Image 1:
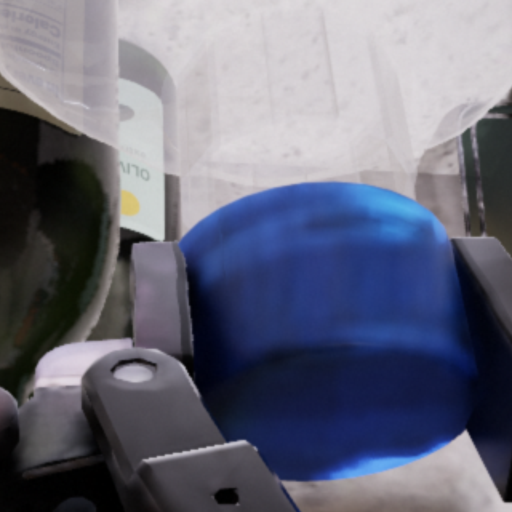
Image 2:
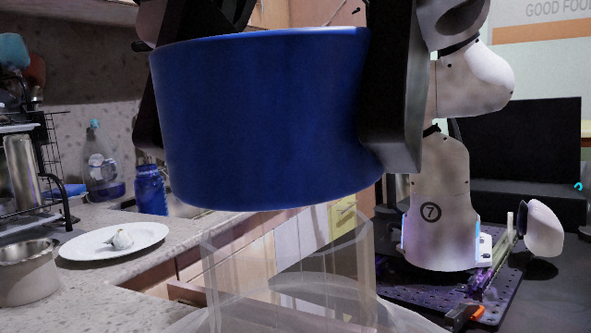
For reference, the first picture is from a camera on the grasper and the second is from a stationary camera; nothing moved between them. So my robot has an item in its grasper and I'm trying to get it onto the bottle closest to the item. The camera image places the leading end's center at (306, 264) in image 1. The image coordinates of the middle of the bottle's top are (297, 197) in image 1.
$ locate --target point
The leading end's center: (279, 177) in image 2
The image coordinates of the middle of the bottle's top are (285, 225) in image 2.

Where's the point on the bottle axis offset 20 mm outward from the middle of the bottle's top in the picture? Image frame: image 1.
(309, 303)
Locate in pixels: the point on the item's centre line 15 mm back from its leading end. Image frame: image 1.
(317, 351)
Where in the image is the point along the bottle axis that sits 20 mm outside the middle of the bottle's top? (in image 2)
(277, 132)
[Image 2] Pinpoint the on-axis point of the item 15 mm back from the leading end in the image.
(271, 102)
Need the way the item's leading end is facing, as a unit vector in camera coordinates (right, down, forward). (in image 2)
[0.09, 0.97, 0.23]
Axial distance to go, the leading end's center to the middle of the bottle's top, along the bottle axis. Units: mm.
11.1 mm
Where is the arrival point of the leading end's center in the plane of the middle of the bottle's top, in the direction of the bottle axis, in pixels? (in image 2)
(284, 229)
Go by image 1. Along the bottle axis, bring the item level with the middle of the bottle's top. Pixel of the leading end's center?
(299, 207)
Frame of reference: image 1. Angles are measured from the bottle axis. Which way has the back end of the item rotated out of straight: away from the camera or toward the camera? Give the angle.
Away from the camera, 3.3°
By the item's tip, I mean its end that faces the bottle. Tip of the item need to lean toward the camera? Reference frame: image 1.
No
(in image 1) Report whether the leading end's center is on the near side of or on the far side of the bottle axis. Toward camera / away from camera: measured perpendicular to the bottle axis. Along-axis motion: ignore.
far side
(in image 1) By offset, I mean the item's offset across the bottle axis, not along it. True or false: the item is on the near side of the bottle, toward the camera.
False
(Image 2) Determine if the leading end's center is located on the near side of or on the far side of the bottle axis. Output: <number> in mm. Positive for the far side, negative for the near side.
-2.4
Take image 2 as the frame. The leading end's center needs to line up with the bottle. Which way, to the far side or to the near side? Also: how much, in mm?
2.4 mm to the far side
